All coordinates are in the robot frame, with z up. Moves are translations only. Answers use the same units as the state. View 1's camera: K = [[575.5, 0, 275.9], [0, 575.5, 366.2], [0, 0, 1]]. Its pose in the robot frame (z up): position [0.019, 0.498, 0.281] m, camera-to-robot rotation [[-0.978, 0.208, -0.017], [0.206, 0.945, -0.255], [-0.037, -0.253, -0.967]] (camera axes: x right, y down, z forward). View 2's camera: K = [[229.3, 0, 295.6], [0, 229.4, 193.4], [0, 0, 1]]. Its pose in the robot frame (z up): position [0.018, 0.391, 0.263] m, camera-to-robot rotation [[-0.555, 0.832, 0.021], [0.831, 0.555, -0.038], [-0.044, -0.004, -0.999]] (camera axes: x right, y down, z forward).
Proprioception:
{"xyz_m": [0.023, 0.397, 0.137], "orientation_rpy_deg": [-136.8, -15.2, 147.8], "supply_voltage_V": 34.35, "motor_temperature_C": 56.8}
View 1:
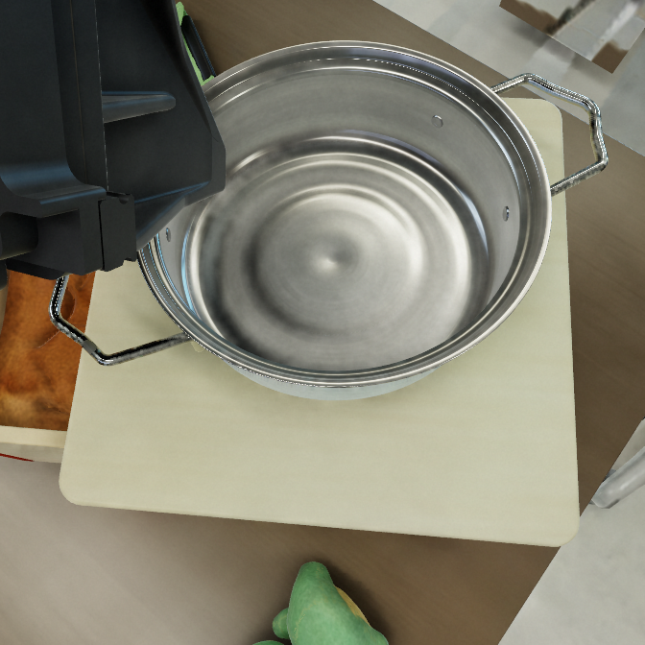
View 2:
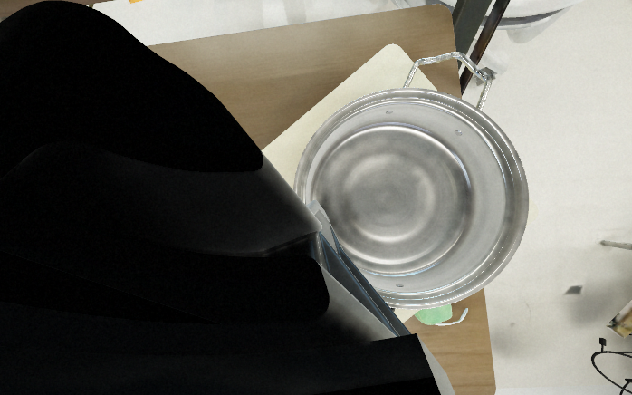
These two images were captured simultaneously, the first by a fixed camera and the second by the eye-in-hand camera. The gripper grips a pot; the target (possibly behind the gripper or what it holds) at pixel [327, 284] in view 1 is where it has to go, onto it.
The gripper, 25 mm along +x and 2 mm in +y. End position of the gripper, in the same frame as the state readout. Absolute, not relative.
[0.048, 0.399, 0.137]
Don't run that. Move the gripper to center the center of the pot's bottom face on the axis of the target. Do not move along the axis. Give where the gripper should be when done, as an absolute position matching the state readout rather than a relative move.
[0.024, 0.397, 0.137]
